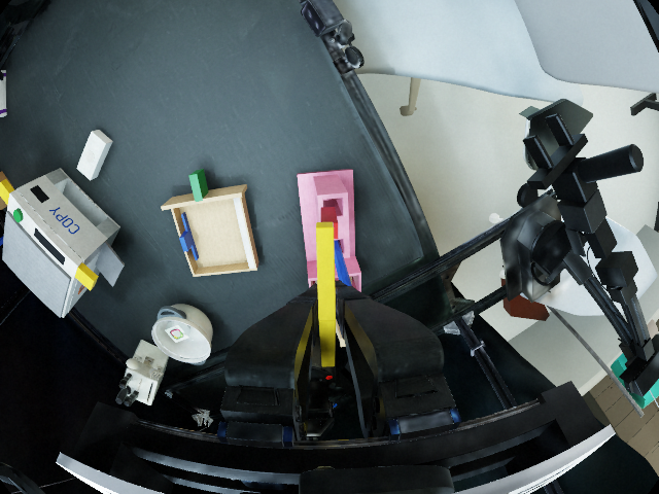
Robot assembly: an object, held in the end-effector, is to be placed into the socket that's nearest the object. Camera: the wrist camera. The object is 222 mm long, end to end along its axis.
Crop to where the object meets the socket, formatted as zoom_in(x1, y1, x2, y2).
zoom_in(250, 160, 360, 270)
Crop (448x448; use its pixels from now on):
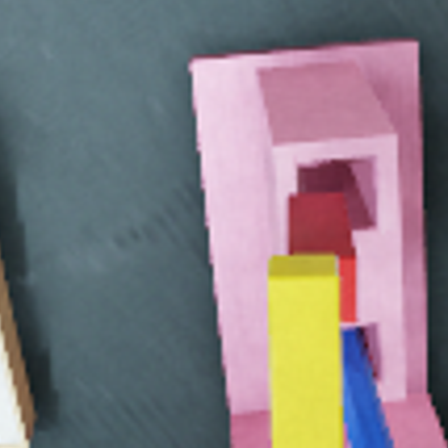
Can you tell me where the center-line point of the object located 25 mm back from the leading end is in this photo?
(318, 246)
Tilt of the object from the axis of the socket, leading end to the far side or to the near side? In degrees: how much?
8° to the far side
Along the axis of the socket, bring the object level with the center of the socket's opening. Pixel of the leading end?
(310, 200)
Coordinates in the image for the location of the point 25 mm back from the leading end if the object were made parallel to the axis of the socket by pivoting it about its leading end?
(326, 258)
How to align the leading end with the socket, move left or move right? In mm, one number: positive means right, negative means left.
7.7
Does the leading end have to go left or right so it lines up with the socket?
right
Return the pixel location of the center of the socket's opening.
(338, 198)
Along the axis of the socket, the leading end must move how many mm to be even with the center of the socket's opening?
Unclear from this far: about 0 to 26 mm. A closer look would help.
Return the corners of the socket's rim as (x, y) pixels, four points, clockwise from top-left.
(296, 164), (376, 157), (379, 231), (302, 238)
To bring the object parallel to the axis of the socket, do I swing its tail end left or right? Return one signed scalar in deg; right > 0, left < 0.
2
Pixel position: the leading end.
(315, 220)
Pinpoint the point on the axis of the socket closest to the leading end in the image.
(345, 218)
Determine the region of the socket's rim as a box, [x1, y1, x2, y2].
[296, 157, 379, 238]
